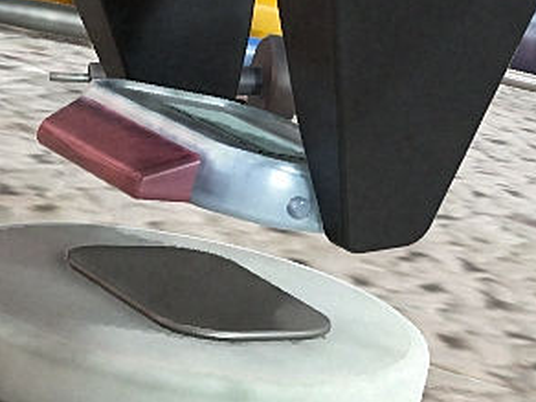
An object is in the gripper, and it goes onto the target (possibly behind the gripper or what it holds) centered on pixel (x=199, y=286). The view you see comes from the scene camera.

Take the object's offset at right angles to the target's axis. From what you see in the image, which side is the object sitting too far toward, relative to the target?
The right

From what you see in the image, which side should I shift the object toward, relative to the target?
The left

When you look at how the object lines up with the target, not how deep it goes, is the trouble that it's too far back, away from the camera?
No

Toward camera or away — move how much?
3.3 mm away from the camera.

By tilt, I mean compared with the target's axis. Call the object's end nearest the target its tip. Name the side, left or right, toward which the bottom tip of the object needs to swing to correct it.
right

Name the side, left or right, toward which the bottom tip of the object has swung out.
left

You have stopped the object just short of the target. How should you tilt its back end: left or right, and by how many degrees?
Left, 4°

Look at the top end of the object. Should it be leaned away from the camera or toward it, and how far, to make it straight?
Toward the camera, 3 degrees

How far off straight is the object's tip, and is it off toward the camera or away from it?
3°, toward the camera
